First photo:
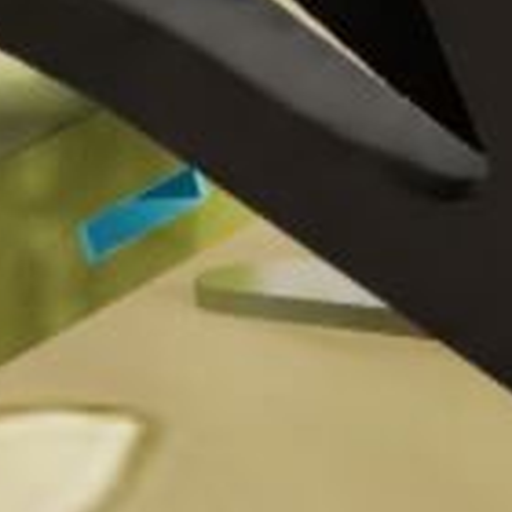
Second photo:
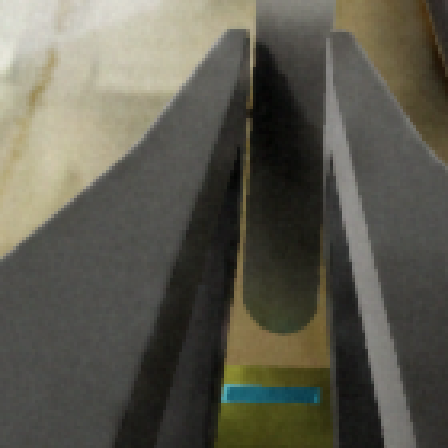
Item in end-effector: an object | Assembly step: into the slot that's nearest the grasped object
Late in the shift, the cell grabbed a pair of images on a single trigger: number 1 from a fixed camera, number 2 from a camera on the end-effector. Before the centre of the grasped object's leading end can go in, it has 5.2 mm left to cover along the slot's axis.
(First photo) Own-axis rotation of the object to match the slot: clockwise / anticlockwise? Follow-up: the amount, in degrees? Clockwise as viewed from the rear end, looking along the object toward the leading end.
Anticlockwise, 12°

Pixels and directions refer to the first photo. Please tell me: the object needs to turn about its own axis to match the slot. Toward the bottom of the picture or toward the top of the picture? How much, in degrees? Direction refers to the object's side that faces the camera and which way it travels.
Down, 12°

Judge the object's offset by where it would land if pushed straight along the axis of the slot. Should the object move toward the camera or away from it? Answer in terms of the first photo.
toward

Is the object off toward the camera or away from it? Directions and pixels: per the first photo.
away

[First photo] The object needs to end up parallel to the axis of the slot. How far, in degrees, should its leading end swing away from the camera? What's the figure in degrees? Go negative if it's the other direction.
2
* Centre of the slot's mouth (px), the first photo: [144, 211]
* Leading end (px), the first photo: [213, 280]
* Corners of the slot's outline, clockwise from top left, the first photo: [84, 224], [192, 165], [201, 198], [94, 258]
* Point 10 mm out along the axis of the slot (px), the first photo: [251, 210]
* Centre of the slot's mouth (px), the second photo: [271, 394]
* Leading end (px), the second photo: [279, 329]
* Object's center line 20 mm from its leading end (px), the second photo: [286, 186]
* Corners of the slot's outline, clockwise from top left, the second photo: [228, 385], [315, 387], [315, 403], [226, 401]
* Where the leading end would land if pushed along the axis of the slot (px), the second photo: [277, 365]
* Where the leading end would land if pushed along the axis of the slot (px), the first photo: [158, 279]
